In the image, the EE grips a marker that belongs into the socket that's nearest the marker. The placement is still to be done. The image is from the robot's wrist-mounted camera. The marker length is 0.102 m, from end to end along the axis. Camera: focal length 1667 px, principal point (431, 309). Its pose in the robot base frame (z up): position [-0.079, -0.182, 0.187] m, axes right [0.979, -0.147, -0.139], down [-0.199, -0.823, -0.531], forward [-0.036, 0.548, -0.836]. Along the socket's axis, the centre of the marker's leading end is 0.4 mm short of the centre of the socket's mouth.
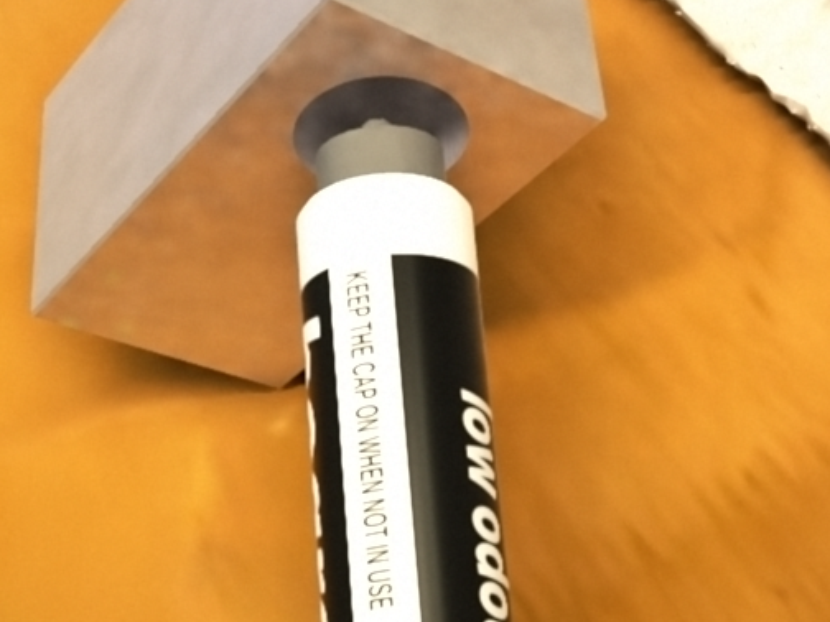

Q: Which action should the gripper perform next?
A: Tilt the marker's rear end 11 degrees to the near side, pivoting on its leading end. Shift the marker 3.1 mm to the far side. Then slide it straight in.
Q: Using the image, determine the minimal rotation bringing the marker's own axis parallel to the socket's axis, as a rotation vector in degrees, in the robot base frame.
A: [-10, 1, 1]
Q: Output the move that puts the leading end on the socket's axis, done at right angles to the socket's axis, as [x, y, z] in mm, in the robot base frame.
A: [0.0, 0.0, -3.1]
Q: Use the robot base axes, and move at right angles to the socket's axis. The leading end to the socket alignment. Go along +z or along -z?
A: -z
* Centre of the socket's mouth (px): (381, 136)
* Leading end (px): (376, 120)
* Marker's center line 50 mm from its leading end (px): (415, 589)
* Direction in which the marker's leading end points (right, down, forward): [-0.08, -0.92, 0.38]
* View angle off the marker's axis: 61 degrees
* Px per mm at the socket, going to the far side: 5.9
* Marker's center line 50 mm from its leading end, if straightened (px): (409, 556)
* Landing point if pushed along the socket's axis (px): (376, 118)
